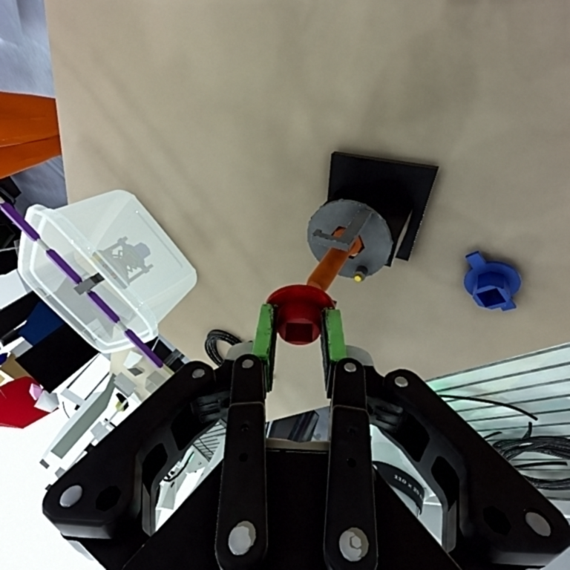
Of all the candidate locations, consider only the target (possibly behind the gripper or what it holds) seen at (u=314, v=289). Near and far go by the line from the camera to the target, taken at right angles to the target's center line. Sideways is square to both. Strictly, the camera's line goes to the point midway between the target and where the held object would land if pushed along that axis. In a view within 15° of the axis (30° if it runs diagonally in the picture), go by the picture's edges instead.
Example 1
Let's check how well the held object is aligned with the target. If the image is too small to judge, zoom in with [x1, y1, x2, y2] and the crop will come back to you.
[260, 260, 360, 360]
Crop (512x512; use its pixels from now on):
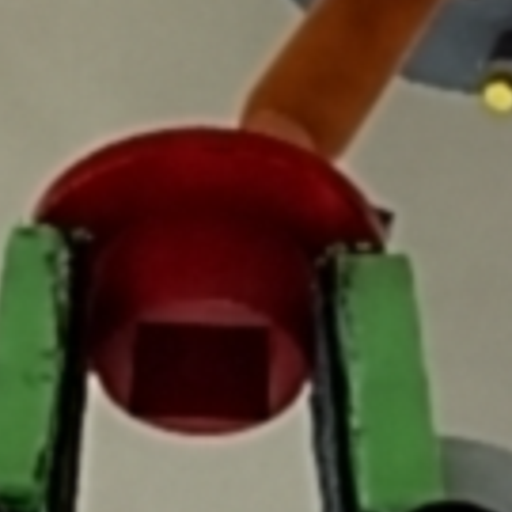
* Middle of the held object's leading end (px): (204, 260)
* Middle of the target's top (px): (277, 150)
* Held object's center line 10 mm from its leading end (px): (202, 328)
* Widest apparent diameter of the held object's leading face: 362 px
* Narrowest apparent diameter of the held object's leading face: 253 px
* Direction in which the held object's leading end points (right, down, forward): [0.06, -0.65, 0.76]
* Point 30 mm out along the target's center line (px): (163, 317)
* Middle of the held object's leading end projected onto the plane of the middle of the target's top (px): (279, 150)
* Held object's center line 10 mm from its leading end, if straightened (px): (162, 320)
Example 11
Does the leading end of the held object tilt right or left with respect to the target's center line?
Left
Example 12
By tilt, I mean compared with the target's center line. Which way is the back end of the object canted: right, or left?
It's canted right.
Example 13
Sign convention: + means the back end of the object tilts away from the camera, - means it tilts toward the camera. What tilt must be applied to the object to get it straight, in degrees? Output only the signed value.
+10.2
